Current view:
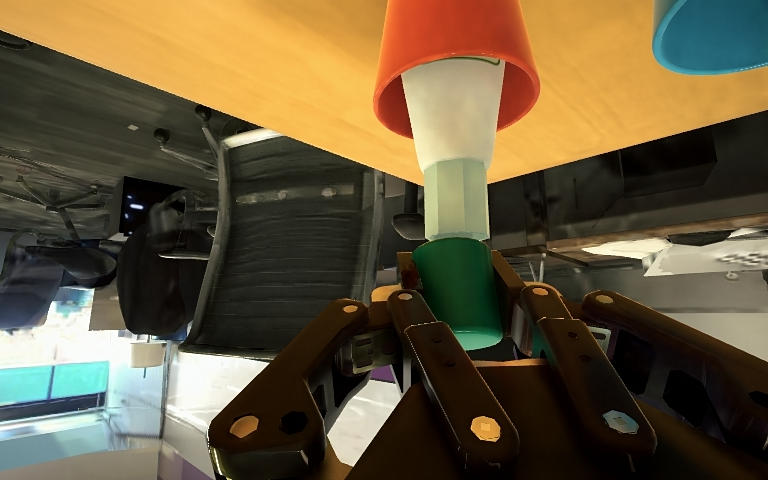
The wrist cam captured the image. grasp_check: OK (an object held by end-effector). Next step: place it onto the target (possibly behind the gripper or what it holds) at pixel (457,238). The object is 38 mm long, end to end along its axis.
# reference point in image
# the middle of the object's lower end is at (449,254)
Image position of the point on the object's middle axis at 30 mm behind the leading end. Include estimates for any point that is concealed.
(457,322)
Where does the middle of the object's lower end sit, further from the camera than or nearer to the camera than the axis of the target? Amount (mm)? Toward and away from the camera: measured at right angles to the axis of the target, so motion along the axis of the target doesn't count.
Unclear from this view: somewhere between 11 mm nearer and 1 mm nearer. A closer look or another angle would help.
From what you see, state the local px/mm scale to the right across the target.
2.3
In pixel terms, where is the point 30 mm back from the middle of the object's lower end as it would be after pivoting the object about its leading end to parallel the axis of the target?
(452,324)
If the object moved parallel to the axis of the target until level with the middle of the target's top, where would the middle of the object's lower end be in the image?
(449,235)
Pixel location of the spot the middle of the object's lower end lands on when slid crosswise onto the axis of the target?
(458,255)
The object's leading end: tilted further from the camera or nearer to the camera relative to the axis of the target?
further
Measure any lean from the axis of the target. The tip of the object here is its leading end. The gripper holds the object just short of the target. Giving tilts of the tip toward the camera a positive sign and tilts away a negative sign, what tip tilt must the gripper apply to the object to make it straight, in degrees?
+16.5°
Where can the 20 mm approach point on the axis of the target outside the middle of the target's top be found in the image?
(459,282)
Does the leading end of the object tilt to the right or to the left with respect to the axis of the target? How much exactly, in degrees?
left, 3.7°
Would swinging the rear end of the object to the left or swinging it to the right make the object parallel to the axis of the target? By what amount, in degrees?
left, 3.7°
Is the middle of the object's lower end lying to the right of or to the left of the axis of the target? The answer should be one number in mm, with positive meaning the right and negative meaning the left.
-3
